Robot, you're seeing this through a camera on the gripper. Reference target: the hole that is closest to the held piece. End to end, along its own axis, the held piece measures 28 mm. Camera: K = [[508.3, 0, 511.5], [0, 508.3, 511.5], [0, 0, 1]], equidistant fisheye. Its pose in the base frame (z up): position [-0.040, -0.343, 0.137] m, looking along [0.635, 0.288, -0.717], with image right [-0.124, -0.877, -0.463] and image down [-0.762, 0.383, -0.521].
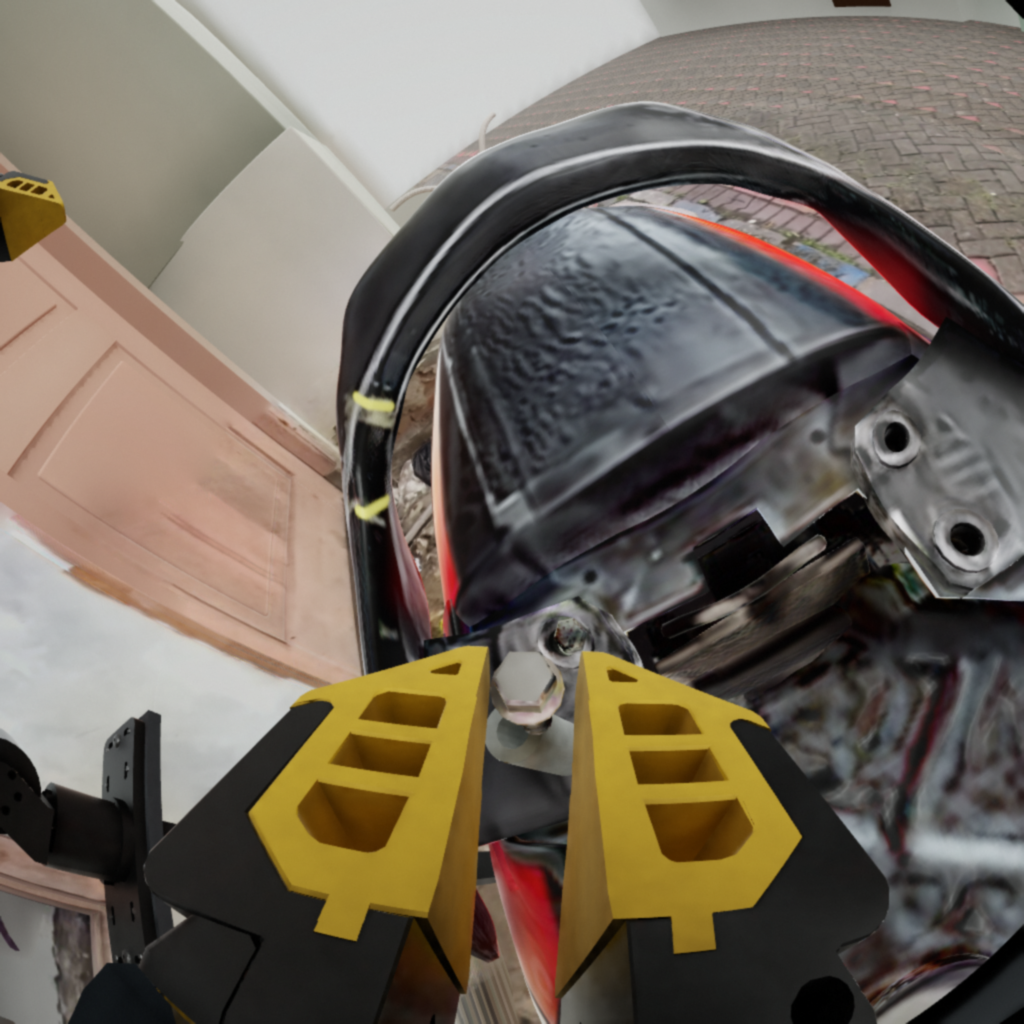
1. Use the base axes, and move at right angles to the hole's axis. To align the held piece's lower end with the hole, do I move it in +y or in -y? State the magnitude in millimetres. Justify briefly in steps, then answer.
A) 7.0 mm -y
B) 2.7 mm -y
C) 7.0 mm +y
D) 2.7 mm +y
Move down in the image ≈ 4.2 mm, along [-0.83, 0.55, 0.00]
Move away from the camera ≈ 5.7 mm, along [0.55, 0.83, 0.00]
y: 4.2 × 0.55 + 5.7 × 0.83 = 7.0 mm
=> C

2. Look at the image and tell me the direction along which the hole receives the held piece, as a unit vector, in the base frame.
[0.00, 0.00, -1.00]

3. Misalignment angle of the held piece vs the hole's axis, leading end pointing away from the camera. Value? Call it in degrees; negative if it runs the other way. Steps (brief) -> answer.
Leading end at (536, 720)
20 mm back along its center line: (528, 692)
If it were straight, that would be at (491, 700)
The difference has a component of 27.4 px toward the camera
At about 4.59 px/mm, that's 27.4 / 4.59 = 6.0 mm
Its tail end leans asin(6.0 / 20) = 17° that way, so its leading end points away from the camera
=> 17

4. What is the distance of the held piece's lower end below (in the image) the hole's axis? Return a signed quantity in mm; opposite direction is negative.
-4.2

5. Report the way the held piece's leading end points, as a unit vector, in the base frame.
[0.00, 0.36, -0.93]

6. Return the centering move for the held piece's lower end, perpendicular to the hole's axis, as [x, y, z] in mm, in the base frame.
[-0.4, 7.0, 0.0]

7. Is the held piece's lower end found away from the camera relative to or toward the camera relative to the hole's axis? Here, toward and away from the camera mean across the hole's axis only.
toward

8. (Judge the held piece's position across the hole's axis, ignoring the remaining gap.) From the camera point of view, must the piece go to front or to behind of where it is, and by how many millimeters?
To behind, 5.7 mm

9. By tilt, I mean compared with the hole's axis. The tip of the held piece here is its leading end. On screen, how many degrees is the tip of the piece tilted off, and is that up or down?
12°, down

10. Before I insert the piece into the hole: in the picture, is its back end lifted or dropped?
Lifted
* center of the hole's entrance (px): (512, 730)
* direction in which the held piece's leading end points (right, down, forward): [0.12, 0.63, 0.77]
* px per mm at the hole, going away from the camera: 3.8
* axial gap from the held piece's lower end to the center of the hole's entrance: 1.9 mm
